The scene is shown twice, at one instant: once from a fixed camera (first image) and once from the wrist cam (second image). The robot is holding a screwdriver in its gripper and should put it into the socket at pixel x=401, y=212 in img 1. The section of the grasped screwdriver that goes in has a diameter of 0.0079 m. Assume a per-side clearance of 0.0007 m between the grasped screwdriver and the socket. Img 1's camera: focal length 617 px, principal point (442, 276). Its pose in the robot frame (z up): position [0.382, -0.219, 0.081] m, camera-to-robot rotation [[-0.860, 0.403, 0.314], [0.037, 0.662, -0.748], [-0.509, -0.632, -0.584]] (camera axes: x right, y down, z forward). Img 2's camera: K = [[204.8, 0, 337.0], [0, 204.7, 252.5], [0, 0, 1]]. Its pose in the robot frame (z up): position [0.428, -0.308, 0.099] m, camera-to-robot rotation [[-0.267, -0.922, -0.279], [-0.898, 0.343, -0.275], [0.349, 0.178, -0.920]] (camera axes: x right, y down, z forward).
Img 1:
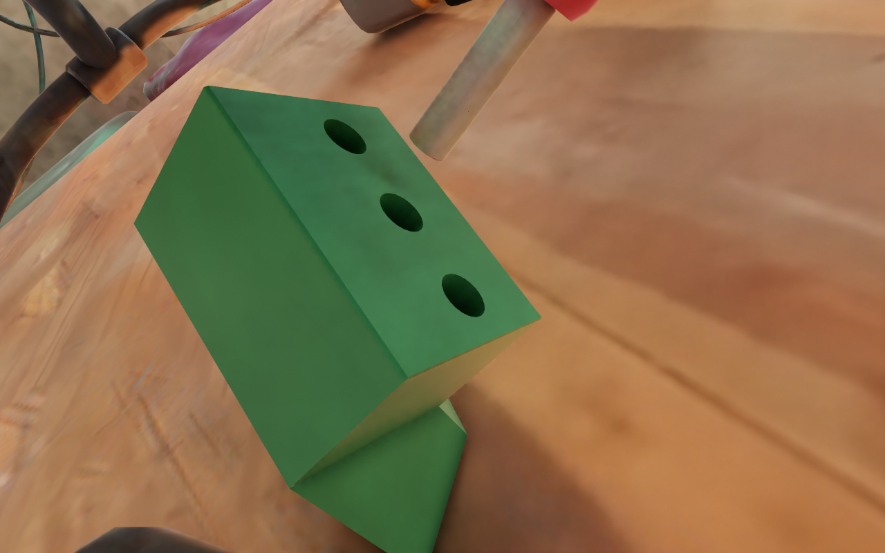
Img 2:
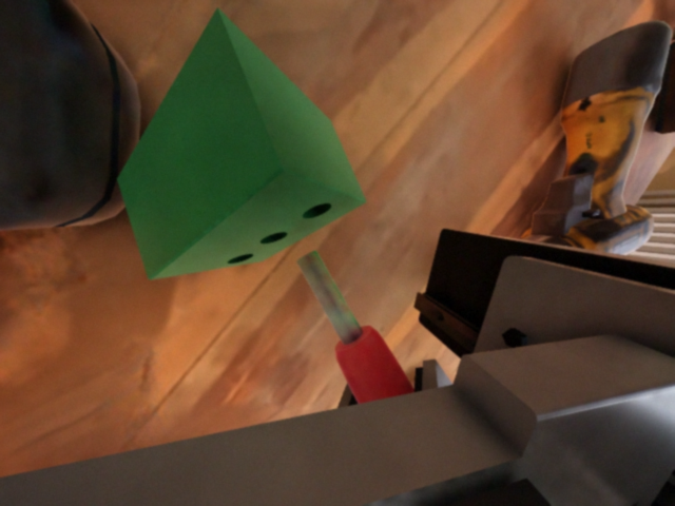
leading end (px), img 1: (426, 147)
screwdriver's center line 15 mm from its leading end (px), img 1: (476, 78)
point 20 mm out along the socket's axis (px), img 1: (470, 130)
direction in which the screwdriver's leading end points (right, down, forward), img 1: [-0.58, 0.70, 0.41]
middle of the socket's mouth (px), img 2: (274, 238)
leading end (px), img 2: (306, 255)
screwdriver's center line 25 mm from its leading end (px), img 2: (343, 321)
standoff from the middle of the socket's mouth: 9.7 mm
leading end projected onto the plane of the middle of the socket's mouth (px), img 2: (295, 229)
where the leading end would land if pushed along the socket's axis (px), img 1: (396, 185)

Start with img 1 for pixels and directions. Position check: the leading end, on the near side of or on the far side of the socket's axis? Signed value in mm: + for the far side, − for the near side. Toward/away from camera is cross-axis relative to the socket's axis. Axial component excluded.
6.7

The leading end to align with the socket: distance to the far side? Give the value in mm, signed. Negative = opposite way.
-6.7

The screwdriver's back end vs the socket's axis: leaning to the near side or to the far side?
far side

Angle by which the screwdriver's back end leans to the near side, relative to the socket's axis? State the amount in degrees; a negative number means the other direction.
-7
